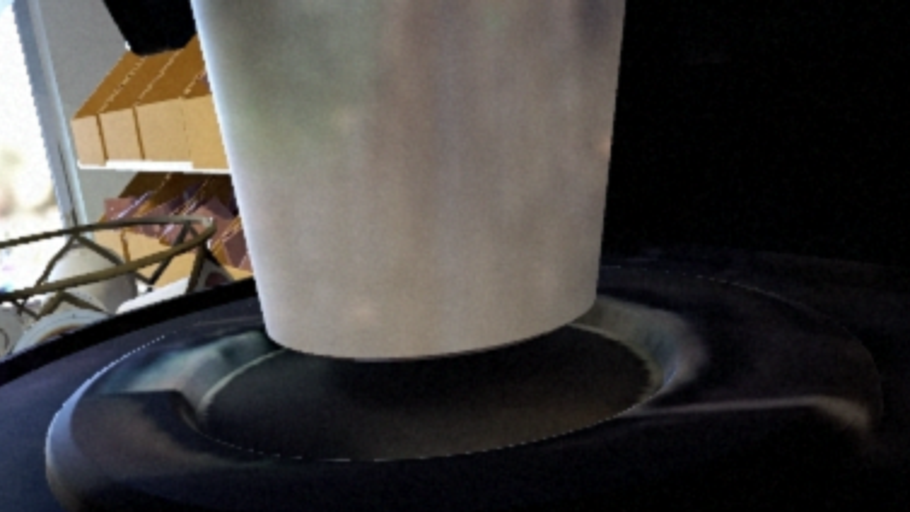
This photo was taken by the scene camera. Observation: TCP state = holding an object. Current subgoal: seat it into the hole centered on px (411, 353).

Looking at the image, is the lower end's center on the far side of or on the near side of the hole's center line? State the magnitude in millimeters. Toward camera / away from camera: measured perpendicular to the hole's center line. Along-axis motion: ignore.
far side, 5.6 mm

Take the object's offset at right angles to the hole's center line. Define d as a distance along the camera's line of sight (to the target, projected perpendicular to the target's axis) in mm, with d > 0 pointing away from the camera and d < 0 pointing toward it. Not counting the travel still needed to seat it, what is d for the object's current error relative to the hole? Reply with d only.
5.6

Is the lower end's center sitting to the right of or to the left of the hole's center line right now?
right

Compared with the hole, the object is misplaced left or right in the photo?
Right

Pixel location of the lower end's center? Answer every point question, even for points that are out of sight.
[423, 313]

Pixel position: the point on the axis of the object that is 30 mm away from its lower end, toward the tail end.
[403, 35]

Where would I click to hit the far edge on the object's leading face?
[419, 278]

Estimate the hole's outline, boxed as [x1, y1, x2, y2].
[175, 288, 683, 454]

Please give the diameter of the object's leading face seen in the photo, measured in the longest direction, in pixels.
330 px

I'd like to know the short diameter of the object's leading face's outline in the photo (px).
85 px

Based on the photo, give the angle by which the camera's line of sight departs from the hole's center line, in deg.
72.2°

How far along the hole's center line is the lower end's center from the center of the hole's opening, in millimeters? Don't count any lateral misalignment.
2.9 mm

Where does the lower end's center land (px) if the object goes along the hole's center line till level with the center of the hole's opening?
[425, 337]

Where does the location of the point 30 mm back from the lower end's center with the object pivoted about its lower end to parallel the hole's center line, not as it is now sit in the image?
[399, 36]
